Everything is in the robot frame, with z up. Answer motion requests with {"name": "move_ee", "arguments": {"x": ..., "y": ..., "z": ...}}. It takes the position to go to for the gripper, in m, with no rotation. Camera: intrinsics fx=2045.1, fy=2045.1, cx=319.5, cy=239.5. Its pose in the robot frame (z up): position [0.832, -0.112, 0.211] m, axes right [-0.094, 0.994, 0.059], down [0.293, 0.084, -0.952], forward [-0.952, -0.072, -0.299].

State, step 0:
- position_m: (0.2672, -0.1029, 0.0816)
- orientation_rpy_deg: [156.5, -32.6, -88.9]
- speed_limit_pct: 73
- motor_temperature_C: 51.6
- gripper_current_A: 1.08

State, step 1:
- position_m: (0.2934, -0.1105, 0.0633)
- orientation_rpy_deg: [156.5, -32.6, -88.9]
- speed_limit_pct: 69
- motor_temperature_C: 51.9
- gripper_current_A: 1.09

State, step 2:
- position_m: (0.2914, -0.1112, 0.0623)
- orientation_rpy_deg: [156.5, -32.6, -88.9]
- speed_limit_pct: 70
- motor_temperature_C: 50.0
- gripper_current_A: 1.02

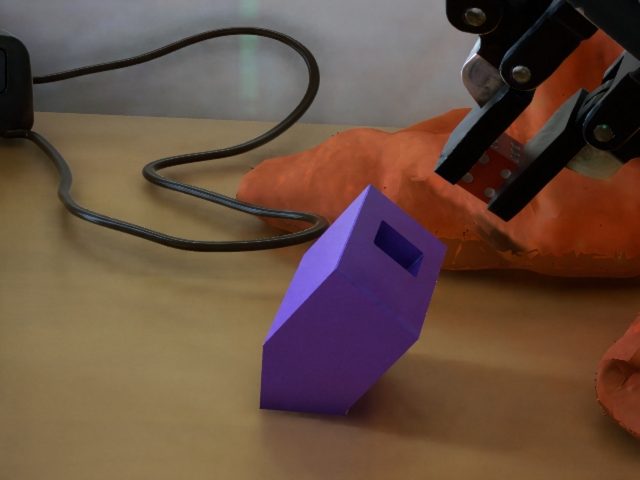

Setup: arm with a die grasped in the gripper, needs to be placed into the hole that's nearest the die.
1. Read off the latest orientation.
[156.5, -32.6, -88.9]
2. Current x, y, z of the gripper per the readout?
(0.2914, -0.1112, 0.0623)
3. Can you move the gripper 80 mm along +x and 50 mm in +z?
{"name": "move_ee", "arguments": {"x": 0.3714, "y": -0.1112, "z": 0.1123}}
